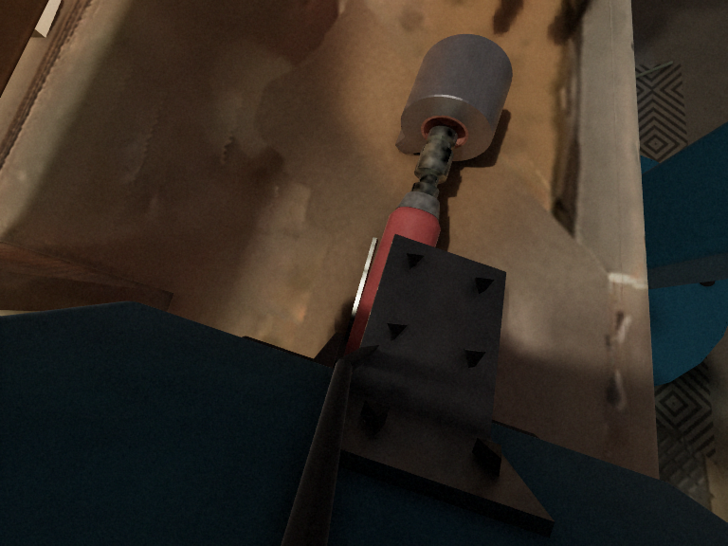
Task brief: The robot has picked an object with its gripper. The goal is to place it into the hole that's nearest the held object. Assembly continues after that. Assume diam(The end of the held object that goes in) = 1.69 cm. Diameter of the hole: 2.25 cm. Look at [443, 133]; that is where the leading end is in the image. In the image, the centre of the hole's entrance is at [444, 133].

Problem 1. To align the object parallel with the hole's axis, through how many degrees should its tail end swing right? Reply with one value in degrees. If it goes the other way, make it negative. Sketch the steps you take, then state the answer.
Leading end at [443, 133]
50 mm back along its center line: [414, 223]
If it were straight, that would be at [412, 220]
The difference has a component of 2.8 px right
At about 1.98 px/mm, that's 2.8 / 1.98 = 1.4 mm
Its tail end leans asin(1.4 / 50) = 2° that way, so its leading end points left
Answer: -2
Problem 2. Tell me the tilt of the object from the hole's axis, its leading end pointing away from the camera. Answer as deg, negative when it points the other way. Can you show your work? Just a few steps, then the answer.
If it were straight, the object would be seen about 54° from end-on
It's seen about 58° from end-on
Its tail end leans 58 - 54 = 4° farther from the camera, so its leading end points closer to the camera
Answer: -4
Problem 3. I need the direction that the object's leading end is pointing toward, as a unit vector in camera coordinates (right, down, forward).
[0.32, -0.95, 0.05]
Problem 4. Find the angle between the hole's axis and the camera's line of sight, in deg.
54
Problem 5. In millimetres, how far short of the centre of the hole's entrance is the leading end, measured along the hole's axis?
1.8 mm
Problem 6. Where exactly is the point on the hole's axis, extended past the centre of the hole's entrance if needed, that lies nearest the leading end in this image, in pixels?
[442, 136]
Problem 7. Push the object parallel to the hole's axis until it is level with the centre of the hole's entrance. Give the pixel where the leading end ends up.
[444, 130]
